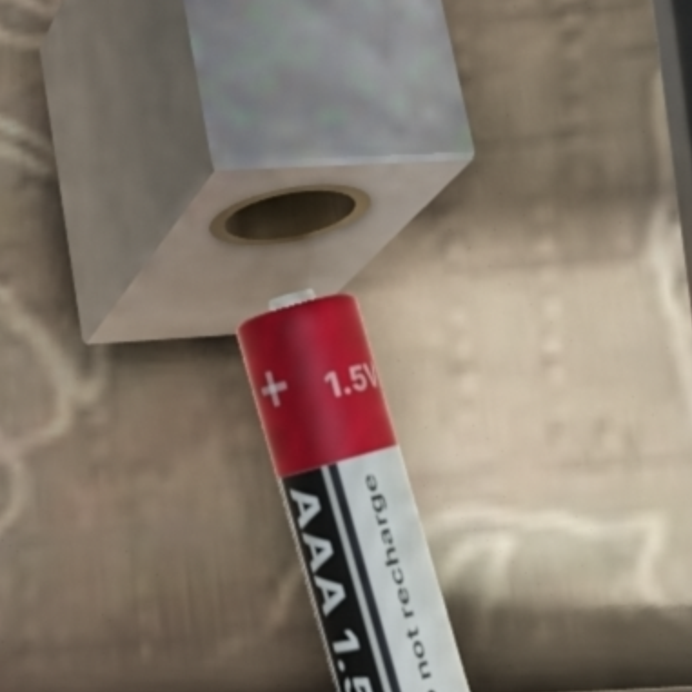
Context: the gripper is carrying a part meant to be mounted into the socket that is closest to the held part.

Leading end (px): [290, 295]
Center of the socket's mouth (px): [290, 215]
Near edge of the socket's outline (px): [286, 193]
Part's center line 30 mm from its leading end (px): [391, 651]
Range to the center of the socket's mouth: 17.8 cm
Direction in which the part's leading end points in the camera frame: [-0.26, -0.96, 0.11]
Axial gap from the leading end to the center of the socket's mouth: 8 mm
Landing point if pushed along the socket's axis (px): [273, 204]
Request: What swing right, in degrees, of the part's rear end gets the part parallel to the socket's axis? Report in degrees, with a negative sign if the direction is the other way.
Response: -5
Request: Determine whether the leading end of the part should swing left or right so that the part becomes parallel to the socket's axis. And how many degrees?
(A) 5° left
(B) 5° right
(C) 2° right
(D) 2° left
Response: B
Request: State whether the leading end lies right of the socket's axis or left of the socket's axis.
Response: Left
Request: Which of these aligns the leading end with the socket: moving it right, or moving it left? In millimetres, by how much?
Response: Right, 1 mm
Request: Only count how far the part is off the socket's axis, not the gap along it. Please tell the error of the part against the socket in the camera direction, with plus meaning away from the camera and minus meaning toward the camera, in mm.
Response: -4 mm
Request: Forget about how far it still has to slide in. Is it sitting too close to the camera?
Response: Yes
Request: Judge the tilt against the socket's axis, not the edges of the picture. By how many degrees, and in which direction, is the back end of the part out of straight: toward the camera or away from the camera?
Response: 13°, away from the camera
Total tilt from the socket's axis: 14°
